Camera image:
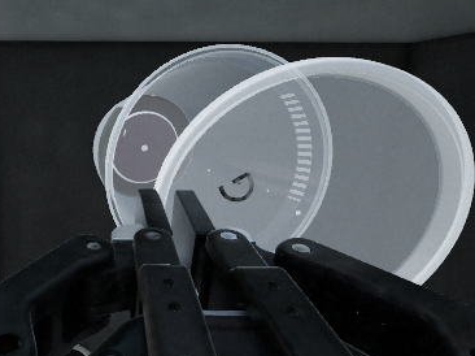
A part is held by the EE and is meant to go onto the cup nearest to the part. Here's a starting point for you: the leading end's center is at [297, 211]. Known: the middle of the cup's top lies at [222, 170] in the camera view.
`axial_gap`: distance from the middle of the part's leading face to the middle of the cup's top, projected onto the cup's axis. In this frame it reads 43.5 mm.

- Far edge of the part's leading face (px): [414, 251]
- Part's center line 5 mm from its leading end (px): [303, 216]
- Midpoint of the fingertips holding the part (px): [164, 211]
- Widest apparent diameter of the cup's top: 245 px
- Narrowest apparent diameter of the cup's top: 219 px
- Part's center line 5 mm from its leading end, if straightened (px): [305, 214]
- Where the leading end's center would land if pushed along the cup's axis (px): [243, 192]
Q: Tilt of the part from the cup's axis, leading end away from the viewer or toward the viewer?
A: Away
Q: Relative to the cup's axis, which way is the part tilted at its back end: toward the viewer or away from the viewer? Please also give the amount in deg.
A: 5° toward
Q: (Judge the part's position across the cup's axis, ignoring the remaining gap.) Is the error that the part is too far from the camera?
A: Yes
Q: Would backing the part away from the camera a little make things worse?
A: Yes
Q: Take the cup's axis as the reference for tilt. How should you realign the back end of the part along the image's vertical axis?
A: Tilt it up
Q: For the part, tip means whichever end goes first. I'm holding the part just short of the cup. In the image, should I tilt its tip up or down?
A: Down
